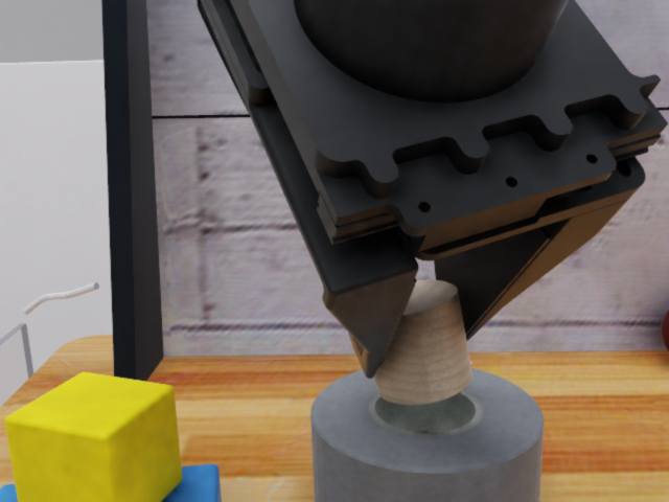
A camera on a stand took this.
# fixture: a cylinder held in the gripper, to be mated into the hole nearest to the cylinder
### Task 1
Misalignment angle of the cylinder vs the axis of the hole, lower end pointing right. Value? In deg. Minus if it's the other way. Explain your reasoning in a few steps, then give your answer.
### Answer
Lower end at (424, 381)
20 mm back along its center line: (413, 323)
If it were straight, that would be at (424, 322)
The difference has a component of 11.5 px left
At about 3.24 px/mm, that's 11.5 / 3.24 = 3.5 mm
Its top leans asin(3.5 / 20) = 10° that way, so its lower end points right
Final answer: 10
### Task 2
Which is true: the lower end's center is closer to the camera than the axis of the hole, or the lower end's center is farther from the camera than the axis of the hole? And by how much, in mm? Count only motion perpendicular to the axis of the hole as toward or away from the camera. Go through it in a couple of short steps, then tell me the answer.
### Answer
Lower end at (424, 381), hole at (424, 407)
Gap along the axis ≈ 9.2 mm
Pushed straight in, it lands at (424, 408)
Its miss has a component of 0.6 px closer to the camera
Scale that way ≈ 1.46 px/mm
Offset = 0.6 / 1.46 = 0.4 mm
Final answer: 0.4 mm closer
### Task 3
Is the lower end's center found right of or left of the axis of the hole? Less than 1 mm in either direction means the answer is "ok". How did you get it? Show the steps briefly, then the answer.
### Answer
Lower end at (424, 381), hole at (424, 407)
Gap along the axis ≈ 9.2 mm
Pushed straight in, it lands at (424, 408)
Its miss has a component of 0.5 px left
Scale that way ≈ 3.13 px/mm
Offset = 0.5 / 3.13 = 0.2 mm
Final answer: ok
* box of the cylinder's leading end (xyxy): [377, 360, 472, 405]
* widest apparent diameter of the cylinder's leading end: 96 px
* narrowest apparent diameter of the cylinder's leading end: 43 px
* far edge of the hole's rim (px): (424, 385)
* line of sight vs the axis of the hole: 63°
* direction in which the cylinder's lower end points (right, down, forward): [0.21, 0.95, 0.24]
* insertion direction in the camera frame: [0.03, 0.97, 0.25]
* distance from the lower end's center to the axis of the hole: 0.4 mm
